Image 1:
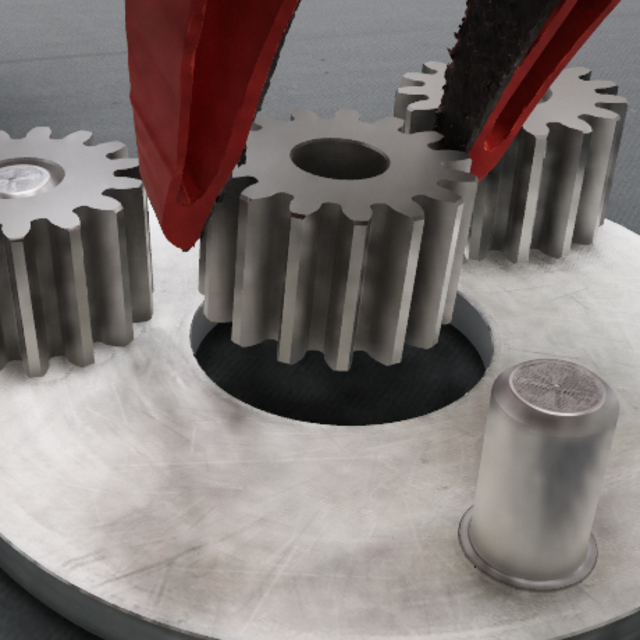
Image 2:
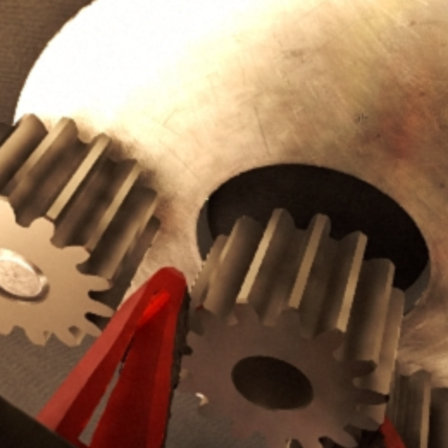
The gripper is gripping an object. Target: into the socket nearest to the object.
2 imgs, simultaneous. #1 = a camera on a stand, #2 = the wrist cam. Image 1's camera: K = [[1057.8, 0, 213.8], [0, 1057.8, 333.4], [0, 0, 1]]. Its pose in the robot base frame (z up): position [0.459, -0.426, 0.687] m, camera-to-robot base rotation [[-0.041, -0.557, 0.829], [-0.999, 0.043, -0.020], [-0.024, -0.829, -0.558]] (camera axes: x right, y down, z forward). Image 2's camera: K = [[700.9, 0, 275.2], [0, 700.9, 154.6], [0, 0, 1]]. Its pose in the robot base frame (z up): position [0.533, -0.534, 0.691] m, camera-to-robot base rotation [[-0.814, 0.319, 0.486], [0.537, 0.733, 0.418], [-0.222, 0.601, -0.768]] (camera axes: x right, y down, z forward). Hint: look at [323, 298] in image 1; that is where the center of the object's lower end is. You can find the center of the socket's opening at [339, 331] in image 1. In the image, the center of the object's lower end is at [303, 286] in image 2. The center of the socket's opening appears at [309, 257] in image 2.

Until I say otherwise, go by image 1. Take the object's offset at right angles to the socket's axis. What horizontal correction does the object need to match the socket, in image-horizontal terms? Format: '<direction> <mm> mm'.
right 2.9 mm
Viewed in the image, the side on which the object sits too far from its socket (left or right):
Left
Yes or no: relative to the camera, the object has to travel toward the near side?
Yes
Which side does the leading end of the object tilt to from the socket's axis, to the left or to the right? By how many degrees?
4° left
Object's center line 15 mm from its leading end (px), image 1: [332, 219]
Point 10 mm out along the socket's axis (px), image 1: [342, 280]
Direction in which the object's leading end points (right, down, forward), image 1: [-0.04, 0.83, 0.55]
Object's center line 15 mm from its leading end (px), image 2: [286, 340]
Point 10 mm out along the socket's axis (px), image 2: [300, 292]
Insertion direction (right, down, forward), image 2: [0.22, -0.60, 0.77]
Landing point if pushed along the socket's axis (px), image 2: [308, 267]
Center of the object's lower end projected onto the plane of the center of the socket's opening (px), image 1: [322, 325]
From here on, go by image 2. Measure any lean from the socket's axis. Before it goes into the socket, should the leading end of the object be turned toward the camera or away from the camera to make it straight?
toward
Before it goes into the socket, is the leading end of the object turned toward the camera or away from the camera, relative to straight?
away
